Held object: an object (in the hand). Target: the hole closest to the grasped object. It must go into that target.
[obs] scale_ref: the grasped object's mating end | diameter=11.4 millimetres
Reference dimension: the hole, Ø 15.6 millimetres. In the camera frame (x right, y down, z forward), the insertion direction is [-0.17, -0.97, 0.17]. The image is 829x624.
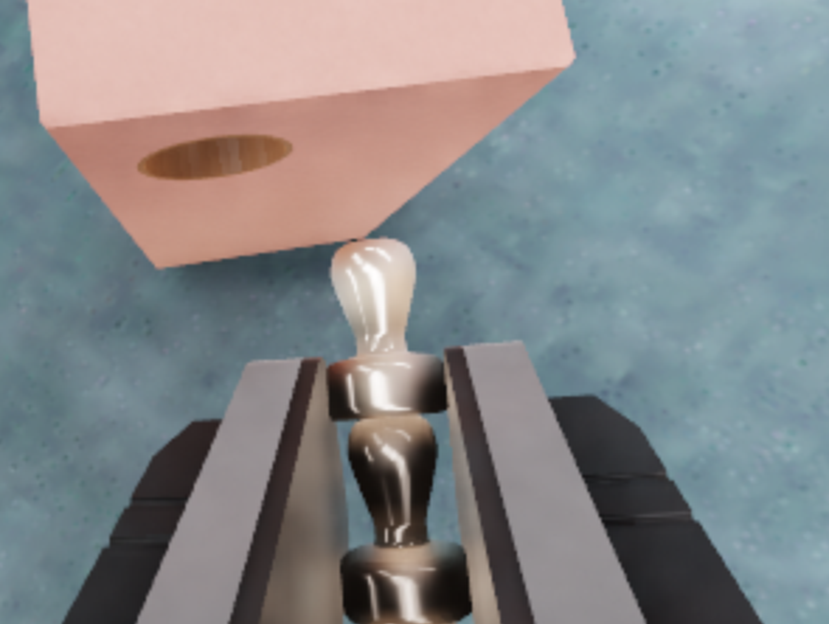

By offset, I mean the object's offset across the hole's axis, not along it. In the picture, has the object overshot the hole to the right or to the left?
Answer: It has overshot to the right.

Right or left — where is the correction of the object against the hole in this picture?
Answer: Left

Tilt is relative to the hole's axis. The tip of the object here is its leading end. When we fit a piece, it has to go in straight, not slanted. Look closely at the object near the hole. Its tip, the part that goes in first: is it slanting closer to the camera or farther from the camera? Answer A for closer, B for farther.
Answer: B

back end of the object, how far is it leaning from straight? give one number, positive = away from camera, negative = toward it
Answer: -6°

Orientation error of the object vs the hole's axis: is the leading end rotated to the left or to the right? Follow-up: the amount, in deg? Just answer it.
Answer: right, 5 deg

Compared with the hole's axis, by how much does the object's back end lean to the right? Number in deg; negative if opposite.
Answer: -5

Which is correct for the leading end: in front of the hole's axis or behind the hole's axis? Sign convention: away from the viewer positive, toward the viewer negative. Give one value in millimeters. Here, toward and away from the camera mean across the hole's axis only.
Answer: -6.1

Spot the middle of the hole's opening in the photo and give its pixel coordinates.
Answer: (216, 159)

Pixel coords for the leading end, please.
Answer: (370, 243)

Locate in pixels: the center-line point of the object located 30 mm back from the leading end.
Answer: (405, 575)

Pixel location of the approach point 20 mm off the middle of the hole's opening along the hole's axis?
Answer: (243, 342)

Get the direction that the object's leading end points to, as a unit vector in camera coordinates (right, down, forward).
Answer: [-0.08, -0.96, 0.27]

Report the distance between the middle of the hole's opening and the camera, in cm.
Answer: 8.0 cm

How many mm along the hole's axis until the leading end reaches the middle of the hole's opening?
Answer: 12.6 mm

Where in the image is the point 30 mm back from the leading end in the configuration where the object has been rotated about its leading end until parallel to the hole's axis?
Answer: (428, 563)

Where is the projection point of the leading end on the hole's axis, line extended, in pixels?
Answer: (233, 273)

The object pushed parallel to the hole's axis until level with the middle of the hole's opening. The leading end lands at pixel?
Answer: (348, 122)
